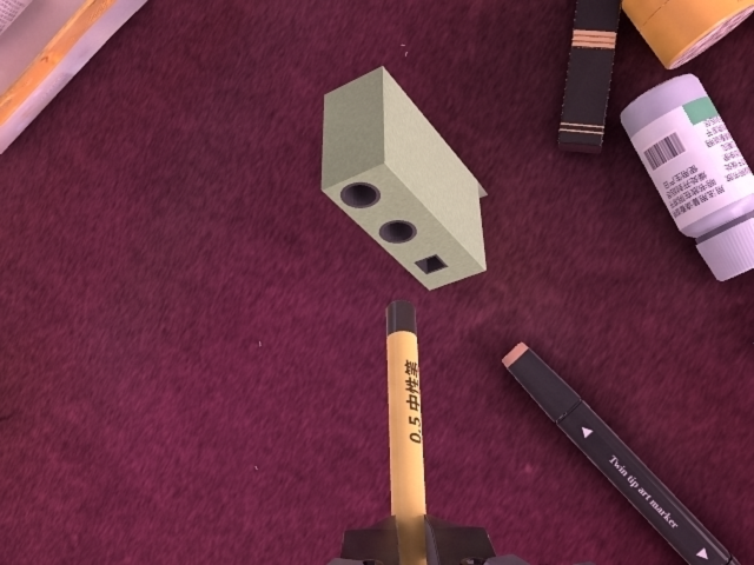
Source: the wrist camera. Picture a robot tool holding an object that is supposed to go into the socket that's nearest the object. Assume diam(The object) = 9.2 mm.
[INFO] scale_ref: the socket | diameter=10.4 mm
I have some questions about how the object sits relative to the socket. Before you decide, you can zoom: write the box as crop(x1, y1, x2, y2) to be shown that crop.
crop(300, 160, 540, 400)
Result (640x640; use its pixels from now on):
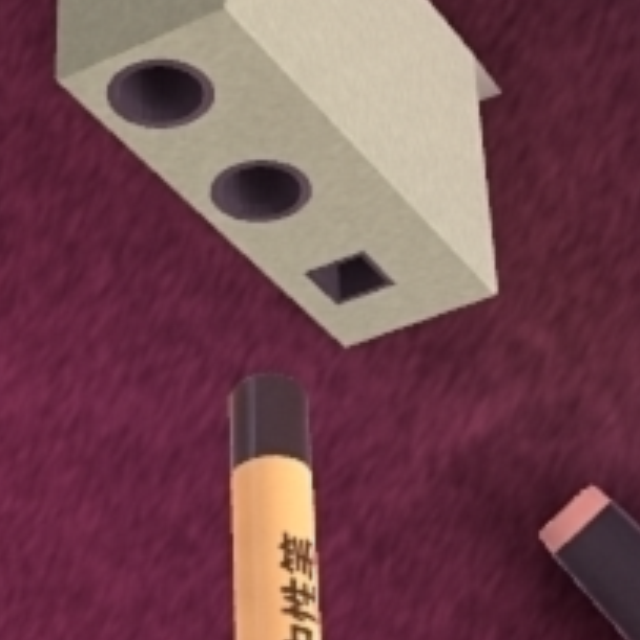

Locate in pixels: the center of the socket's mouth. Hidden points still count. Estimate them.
x=260, y=191

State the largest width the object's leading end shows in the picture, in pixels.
77 px

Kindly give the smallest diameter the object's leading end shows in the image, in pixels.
43 px

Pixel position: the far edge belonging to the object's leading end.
x=268, y=412

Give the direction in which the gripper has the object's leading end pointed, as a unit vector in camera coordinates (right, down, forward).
[-0.02, -0.81, 0.58]

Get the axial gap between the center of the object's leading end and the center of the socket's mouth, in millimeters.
32.8 mm

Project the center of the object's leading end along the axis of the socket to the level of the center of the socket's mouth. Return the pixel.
x=261, y=171

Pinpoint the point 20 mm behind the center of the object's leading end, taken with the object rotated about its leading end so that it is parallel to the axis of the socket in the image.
x=272, y=540

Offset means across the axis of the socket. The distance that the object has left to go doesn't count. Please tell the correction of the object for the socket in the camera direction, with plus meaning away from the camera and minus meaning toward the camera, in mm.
+4.1 mm
